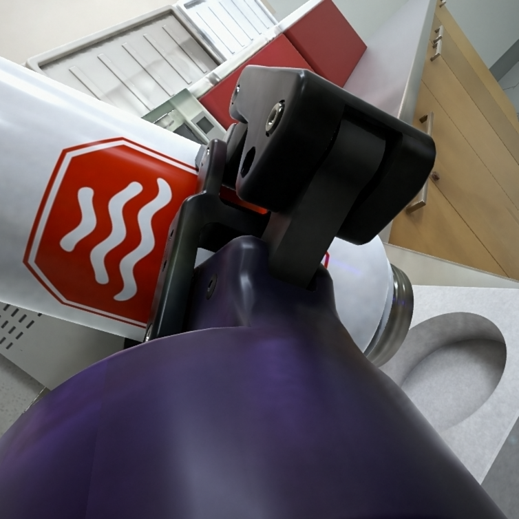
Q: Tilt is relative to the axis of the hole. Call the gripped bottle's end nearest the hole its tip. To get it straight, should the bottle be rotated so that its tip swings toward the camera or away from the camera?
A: Toward the camera
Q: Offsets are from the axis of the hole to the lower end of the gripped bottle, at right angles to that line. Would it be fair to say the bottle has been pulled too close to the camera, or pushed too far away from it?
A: pushed
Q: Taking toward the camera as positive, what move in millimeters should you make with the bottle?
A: 9.6 mm
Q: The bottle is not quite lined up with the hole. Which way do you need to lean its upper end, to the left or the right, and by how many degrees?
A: To the right, 23°
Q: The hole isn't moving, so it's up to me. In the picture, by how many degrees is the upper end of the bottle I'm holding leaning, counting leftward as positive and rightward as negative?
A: 23°
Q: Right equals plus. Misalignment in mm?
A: -2.6 mm
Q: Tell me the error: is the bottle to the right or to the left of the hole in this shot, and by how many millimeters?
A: To the left, 2.6 millimeters
